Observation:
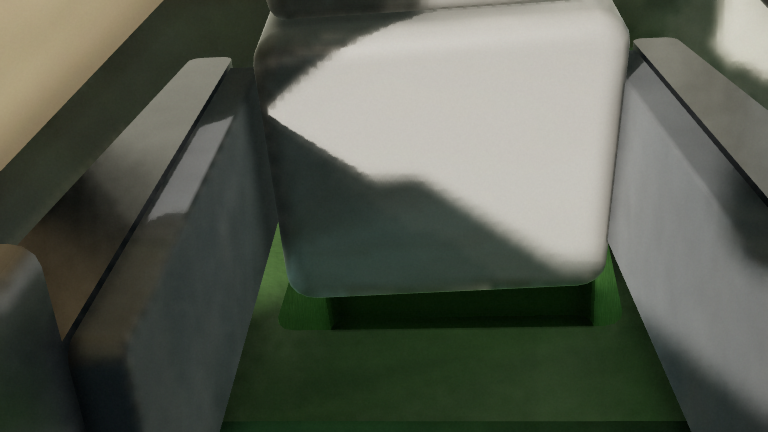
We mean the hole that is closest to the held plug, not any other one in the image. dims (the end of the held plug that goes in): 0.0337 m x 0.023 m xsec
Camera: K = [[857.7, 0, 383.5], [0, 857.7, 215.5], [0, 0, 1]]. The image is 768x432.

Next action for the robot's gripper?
Roll the held plug 4° clockwise, as seen from its tail end. Then slide it straight in.
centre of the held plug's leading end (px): (443, 235)
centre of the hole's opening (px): (449, 255)
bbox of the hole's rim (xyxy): [274, 191, 626, 330]
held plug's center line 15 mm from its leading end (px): (437, 119)
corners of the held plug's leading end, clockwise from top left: (312, 190), (569, 176), (604, 291), (292, 306)
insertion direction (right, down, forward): [0.10, 0.84, 0.54]
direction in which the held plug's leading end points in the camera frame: [0.08, 0.83, 0.56]
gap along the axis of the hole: 2.5 mm
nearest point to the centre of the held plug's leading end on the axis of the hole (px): (447, 237)
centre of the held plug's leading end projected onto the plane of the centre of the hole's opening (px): (444, 253)
